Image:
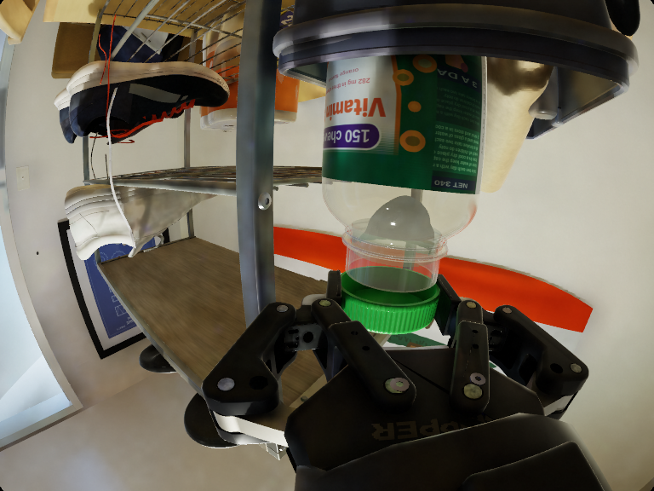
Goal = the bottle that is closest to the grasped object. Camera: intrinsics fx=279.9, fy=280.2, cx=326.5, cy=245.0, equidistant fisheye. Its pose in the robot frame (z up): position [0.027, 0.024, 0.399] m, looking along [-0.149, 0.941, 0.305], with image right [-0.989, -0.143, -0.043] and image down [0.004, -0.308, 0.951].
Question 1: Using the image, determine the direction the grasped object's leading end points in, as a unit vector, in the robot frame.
[0.00, 0.06, -1.00]
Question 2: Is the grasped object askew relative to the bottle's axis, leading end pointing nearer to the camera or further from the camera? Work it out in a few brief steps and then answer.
Leading end at (388, 282)
10 mm back along its center line: (386, 298)
If it were straight, that would be at (386, 298)
The difference has a component of 0.4 px nearer to the camera
At about 0.8 px/mm, that's 0.4 / 0.8 = 0.5 mm
Its rear end leans asin(0.5 / 10) = 3° that way, so its leading end points further from the camera
=> Further
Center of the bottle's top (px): (391, 272)
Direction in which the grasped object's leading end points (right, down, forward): [0.03, -0.97, -0.25]
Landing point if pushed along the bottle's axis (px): (390, 269)
